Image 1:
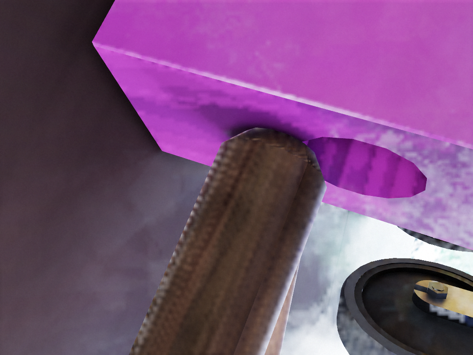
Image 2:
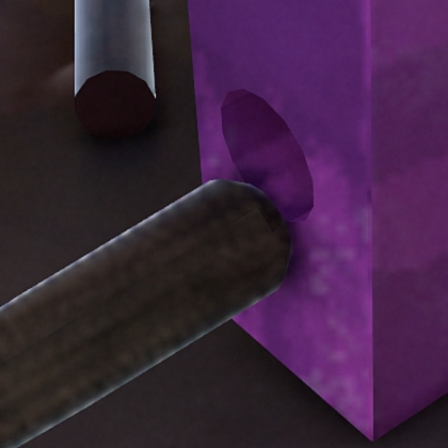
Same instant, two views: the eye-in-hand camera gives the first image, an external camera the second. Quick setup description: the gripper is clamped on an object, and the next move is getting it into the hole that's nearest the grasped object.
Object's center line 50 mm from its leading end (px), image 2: [84, 332]

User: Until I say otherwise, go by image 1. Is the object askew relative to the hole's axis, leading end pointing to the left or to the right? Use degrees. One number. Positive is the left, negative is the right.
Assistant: -2
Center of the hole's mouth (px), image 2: [266, 156]
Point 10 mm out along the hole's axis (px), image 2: [230, 176]
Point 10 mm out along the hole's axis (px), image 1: [347, 206]
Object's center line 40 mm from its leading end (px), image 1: [220, 296]
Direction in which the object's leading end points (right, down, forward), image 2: [0.75, -0.48, 0.46]
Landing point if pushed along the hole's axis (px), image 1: [281, 145]
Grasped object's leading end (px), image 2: [264, 222]
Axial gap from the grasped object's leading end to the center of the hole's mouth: 0.8 mm
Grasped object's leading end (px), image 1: [280, 148]

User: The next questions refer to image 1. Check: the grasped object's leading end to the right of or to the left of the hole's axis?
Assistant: Left
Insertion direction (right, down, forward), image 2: [0.75, -0.46, 0.48]
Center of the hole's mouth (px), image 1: [358, 170]
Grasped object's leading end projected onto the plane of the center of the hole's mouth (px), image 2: [267, 221]
